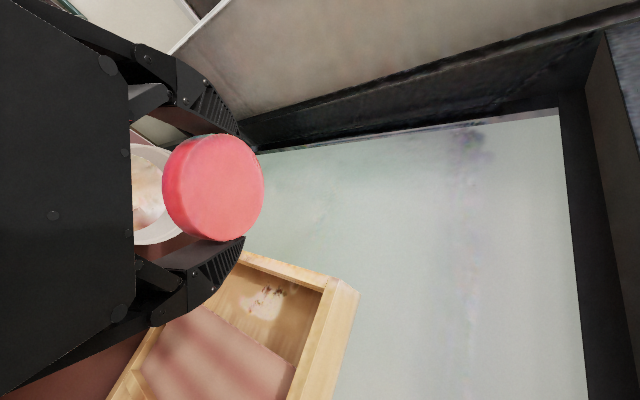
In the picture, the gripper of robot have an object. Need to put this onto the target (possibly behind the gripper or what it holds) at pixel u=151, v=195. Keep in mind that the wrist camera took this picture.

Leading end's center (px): (214, 187)
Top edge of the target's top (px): (152, 145)
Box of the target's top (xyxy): [80, 144, 201, 244]
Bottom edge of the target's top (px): (150, 244)
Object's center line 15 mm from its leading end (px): (230, 187)
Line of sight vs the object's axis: 41.0°
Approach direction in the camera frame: [-0.79, -0.04, 0.61]
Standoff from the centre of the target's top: 20.5 mm
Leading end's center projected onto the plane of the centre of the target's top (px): (201, 187)
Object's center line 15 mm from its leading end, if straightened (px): (226, 188)
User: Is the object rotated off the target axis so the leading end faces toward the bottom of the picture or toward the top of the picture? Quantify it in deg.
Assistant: Down, 1.2°
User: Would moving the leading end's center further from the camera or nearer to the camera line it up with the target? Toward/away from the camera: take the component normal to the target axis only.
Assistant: Nearer
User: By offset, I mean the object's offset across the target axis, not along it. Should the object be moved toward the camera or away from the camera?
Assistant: toward the camera
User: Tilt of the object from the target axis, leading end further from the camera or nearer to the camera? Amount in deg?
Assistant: Nearer, 13.5°
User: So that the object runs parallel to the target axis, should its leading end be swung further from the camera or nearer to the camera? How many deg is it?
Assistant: Further, 13.5°
